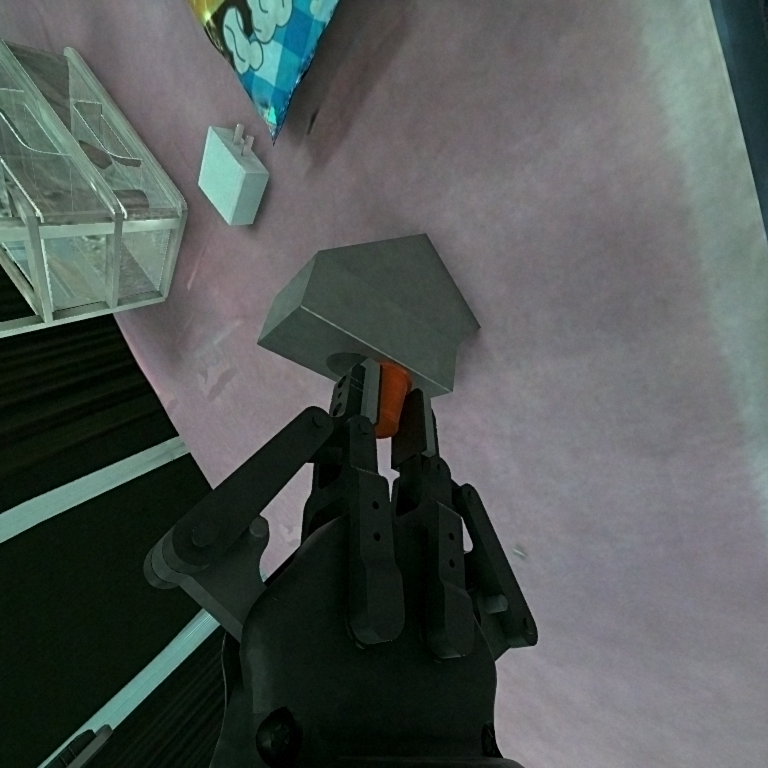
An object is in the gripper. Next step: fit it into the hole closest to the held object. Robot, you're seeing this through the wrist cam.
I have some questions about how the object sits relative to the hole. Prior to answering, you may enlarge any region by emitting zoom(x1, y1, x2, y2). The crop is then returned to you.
zoom(280, 300, 500, 520)
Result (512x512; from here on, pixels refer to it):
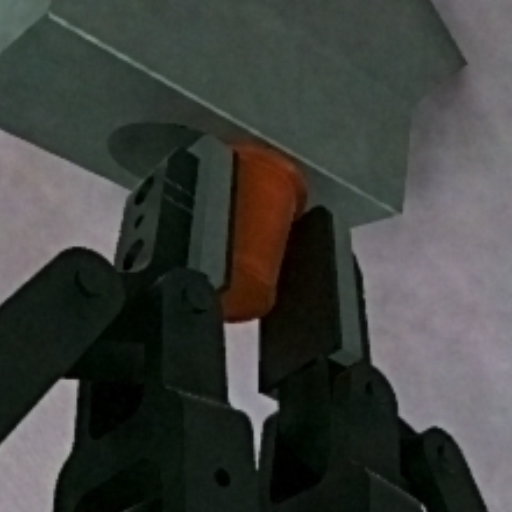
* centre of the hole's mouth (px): (177, 159)
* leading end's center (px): (238, 188)
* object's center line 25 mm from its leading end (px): (224, 280)
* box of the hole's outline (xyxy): [106, 122, 247, 192]
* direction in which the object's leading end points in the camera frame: [0.11, -0.76, 0.64]
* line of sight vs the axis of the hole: 63.8°
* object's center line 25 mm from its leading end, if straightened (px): (218, 293)
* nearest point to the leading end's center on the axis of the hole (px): (172, 180)
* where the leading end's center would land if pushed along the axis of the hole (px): (242, 167)

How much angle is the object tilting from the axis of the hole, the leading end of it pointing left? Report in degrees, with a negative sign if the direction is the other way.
1.0

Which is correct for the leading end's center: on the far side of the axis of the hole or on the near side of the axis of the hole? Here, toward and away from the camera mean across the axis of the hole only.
near side

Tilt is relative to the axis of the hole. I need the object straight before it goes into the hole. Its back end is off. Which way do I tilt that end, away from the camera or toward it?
Away from the camera.

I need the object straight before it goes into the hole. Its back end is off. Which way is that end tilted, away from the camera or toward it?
Toward the camera.
